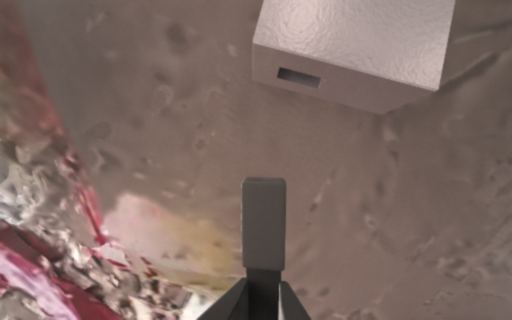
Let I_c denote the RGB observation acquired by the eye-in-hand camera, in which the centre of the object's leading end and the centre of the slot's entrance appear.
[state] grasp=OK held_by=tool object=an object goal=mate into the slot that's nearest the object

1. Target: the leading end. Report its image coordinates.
[263, 178]
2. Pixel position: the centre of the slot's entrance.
[300, 78]
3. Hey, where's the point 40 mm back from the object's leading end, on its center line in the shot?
[263, 291]
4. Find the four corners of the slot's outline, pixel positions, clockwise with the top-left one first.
[279, 66], [326, 79], [318, 89], [276, 77]
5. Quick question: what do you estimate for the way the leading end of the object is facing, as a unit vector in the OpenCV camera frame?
[0.00, -0.99, -0.12]
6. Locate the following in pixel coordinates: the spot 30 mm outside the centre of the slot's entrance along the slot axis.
[277, 168]
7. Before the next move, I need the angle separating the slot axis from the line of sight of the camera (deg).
58°
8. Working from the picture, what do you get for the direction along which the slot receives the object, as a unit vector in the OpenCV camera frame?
[0.26, -0.96, 0.07]
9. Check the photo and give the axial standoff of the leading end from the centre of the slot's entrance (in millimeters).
34 mm
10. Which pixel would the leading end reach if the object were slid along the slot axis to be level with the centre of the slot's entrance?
[289, 79]
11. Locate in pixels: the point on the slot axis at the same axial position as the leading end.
[274, 181]
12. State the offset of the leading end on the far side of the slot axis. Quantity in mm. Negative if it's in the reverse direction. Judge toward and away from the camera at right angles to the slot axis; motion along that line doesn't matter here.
1
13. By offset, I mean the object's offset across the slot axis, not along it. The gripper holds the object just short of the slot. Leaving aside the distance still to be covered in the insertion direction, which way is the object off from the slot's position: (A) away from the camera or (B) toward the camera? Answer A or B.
A
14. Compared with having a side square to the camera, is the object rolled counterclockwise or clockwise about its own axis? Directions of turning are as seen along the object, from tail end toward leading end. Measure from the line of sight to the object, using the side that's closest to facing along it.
Counterclockwise
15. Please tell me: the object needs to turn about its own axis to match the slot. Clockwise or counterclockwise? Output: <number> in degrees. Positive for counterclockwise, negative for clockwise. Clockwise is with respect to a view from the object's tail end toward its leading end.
-7
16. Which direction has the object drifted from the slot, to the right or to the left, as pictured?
It has drifted to the left.
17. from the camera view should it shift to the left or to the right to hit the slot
to the right
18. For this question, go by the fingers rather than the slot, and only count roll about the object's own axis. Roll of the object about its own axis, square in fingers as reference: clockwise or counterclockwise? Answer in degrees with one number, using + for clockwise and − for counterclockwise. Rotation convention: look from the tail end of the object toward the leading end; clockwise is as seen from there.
0
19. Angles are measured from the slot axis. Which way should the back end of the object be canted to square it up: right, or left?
It should be canted left.
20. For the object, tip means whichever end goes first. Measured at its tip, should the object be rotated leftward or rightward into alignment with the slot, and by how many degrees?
Rightward, 14°
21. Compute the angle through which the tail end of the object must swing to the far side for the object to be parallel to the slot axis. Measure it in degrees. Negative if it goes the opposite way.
-12
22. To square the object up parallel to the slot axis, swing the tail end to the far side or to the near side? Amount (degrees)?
Near side, 12°
